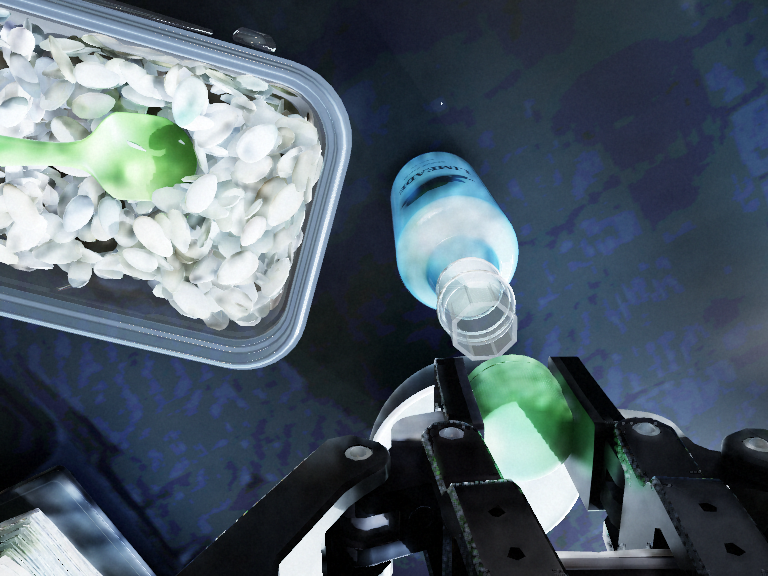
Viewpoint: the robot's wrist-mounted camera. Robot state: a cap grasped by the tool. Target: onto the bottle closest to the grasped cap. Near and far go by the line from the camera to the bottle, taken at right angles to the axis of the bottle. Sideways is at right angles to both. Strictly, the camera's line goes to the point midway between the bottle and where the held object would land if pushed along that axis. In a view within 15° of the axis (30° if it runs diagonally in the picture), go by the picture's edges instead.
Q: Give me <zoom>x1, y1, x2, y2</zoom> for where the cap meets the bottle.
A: <zoom>400, 270, 620, 490</zoom>
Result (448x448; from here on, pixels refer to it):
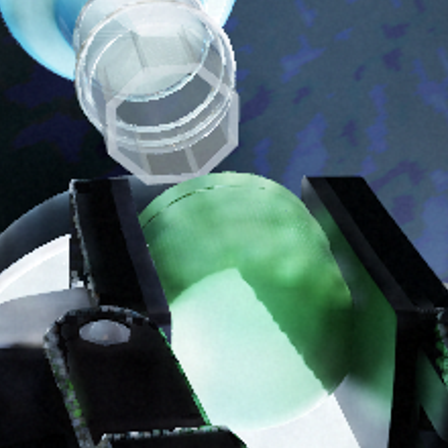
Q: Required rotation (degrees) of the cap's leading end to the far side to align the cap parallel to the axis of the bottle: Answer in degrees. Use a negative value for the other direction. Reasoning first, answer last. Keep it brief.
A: Leading end at (220, 257)
10 mm back along its center line: (236, 304)
If it were straight, that would be at (237, 303)
The difference has a component of 1.1 px to the far side
At about 6.98 px/mm, that's 1.1 / 6.98 = 0.2 mm
Its rear end leans asin(0.2 / 10) = 1° that way, so its leading end points to the near side
Answer: 1
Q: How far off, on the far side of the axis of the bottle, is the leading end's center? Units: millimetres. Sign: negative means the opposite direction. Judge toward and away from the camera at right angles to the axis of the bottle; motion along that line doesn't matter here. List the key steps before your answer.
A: Leading end at (220, 257), bottle at (172, 125)
Gap along the axis ≈ 30.6 mm
Pushed straight on, it lands at (180, 145)
Its miss has a component of 21.7 px to the far side
Scale that way ≈ 5.99 px/mm
Offset = 21.7 / 5.99 = 3.6 mm
Answer: 3.6
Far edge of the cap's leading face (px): (248, 333)
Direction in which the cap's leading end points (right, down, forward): [-0.01, -0.40, 0.91]
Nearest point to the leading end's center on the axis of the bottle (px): (212, 234)
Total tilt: 1 degree
